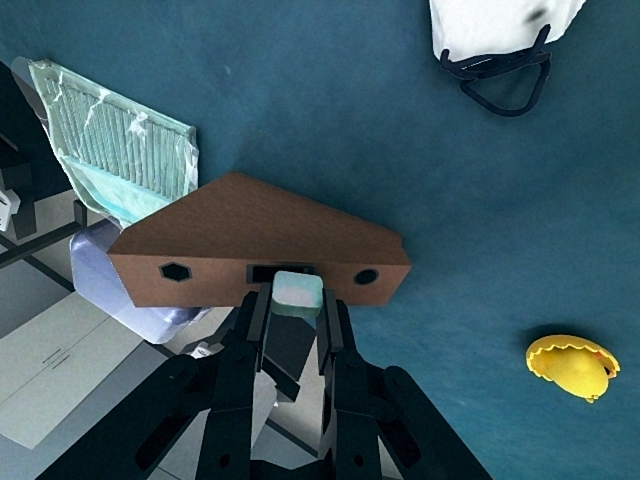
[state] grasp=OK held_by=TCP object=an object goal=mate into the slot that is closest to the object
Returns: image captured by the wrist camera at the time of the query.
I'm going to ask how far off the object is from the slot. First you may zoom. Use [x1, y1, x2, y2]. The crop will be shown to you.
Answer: [210, 210, 380, 380]
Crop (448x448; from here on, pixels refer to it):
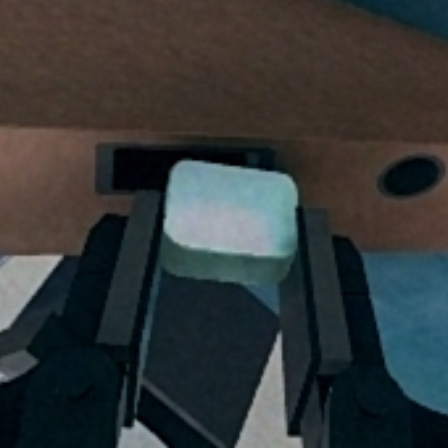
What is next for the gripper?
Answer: Tilt the object's back end 7° to the right and 5° away from the viewer, pivoting on its leading end. Shift the object 9.8 mm to the left. Then slide it straight in.
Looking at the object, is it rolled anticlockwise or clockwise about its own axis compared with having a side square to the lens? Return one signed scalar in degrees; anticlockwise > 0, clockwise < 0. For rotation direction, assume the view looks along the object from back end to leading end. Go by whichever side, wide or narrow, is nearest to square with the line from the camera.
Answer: -7
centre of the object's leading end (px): (232, 182)
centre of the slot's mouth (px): (185, 171)
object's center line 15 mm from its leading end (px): (228, 237)
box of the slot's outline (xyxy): [111, 147, 260, 192]
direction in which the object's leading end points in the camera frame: [-0.03, -0.60, 0.80]
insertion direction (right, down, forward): [-0.14, -0.66, 0.73]
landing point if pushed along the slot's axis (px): (230, 169)
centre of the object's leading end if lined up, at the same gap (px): (186, 184)
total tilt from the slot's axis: 9°
